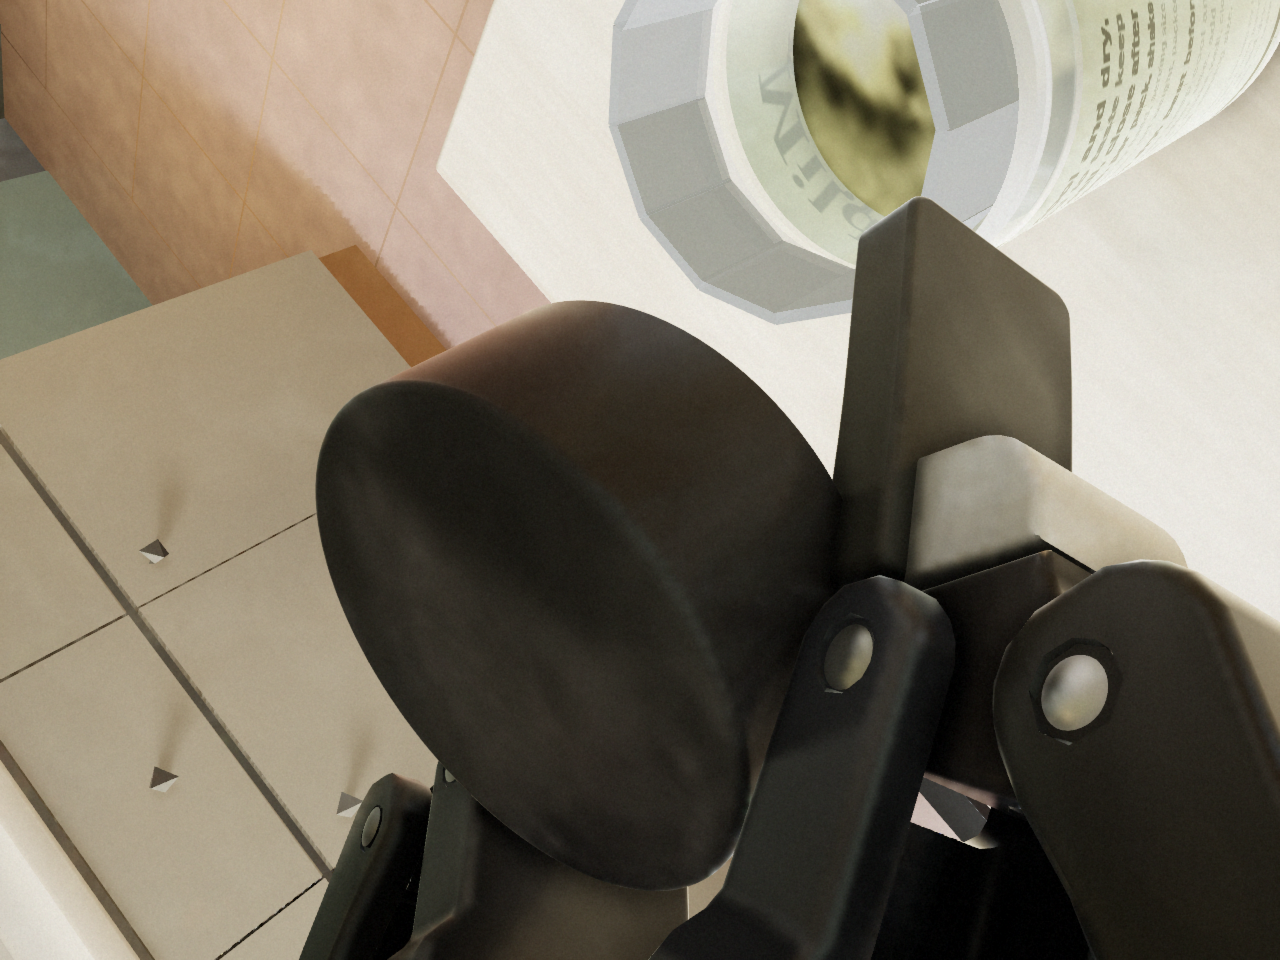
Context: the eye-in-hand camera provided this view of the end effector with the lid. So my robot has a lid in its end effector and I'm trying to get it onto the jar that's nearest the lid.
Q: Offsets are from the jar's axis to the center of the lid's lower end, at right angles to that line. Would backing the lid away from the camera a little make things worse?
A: Yes

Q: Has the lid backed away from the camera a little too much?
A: Yes

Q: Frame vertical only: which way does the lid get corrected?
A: Toward the top

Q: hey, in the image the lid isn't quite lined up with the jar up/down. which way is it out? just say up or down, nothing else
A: down

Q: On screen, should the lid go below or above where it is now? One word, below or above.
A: above

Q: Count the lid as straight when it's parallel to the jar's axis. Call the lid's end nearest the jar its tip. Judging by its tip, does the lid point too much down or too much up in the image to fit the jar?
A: up

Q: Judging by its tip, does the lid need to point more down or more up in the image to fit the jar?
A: down

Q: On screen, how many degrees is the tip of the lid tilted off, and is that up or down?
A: 2°, up
